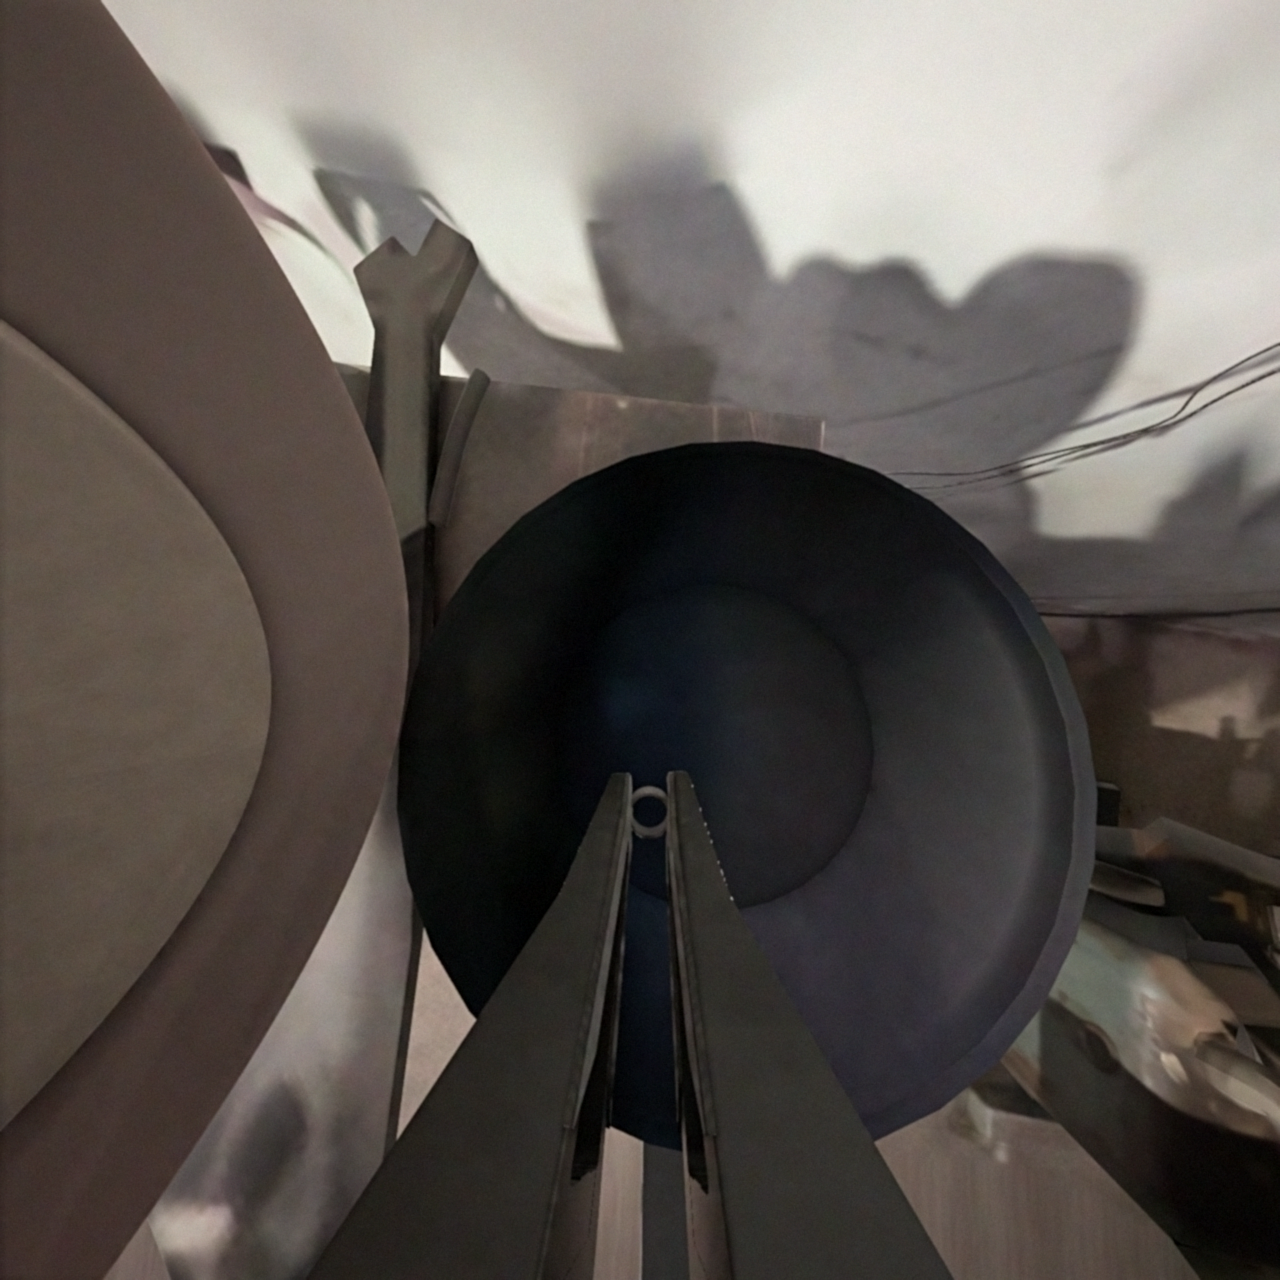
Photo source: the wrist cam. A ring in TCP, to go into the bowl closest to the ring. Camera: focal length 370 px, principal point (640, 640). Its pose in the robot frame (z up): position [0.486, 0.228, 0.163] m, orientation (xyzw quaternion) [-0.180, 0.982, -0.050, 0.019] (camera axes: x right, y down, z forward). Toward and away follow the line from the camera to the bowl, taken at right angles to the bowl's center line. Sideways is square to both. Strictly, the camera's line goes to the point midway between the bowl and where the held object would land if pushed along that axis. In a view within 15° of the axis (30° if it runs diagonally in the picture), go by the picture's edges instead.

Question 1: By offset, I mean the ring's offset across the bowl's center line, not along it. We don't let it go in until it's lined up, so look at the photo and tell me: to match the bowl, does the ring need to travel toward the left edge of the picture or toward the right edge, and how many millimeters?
Toward the right edge, 27.4 mm
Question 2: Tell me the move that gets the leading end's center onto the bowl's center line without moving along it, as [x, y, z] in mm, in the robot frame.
[-19.2, -19.6, 0.0]
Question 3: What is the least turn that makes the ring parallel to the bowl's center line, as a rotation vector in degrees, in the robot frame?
[1, -1, 0]
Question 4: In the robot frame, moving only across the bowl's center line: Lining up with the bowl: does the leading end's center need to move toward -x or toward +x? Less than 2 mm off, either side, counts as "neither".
-x
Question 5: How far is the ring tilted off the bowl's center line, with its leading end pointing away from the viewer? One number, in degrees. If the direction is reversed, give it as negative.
-0.2
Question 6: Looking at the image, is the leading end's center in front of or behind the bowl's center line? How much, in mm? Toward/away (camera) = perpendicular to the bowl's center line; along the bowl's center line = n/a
behind, 0.4 mm
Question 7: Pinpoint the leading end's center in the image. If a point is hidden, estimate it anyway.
(649, 808)
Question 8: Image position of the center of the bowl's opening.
(739, 765)
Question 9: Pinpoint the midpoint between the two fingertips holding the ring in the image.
(649, 784)
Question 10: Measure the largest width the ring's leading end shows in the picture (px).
45 px
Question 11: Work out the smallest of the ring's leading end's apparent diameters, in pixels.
43 px
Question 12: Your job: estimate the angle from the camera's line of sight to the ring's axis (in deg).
19.1°
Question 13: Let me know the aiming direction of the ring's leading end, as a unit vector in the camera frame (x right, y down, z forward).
[0.04, 0.09, 0.99]
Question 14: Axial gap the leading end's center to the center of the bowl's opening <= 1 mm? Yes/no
yes
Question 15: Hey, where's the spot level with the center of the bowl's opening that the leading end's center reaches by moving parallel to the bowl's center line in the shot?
(649, 807)
